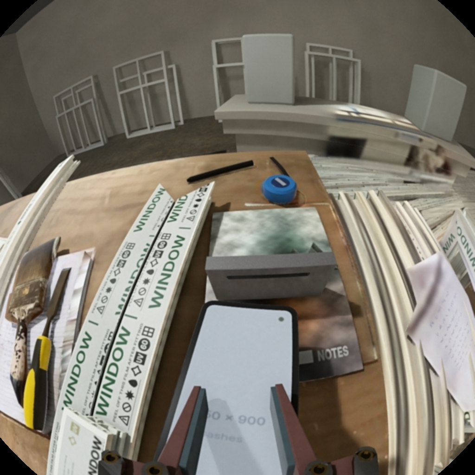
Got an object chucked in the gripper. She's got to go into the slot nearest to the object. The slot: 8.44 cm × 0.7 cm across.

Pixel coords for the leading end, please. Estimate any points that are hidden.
[250, 304]
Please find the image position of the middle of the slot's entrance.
[268, 276]
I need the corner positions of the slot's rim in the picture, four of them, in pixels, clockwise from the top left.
[226, 275], [310, 272], [309, 275], [227, 279]
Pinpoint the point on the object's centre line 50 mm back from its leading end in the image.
[242, 355]
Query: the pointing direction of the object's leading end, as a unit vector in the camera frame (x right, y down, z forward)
[0.15, -0.55, 0.82]
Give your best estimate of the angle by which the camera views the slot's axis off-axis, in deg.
59.5 degrees
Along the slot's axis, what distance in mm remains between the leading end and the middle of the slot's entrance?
33 mm
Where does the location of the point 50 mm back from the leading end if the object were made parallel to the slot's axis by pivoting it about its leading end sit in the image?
[250, 360]
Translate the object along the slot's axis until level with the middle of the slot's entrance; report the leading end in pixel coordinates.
[249, 273]
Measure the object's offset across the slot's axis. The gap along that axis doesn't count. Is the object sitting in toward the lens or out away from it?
in
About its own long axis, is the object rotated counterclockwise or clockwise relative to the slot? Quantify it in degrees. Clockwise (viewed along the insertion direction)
clockwise, 1.0 degrees
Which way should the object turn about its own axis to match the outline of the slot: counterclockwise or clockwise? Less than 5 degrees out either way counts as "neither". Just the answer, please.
neither
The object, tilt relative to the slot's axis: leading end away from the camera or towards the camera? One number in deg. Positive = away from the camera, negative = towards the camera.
15.5
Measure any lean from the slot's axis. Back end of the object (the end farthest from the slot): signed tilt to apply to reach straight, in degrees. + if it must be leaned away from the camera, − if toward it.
15.5°
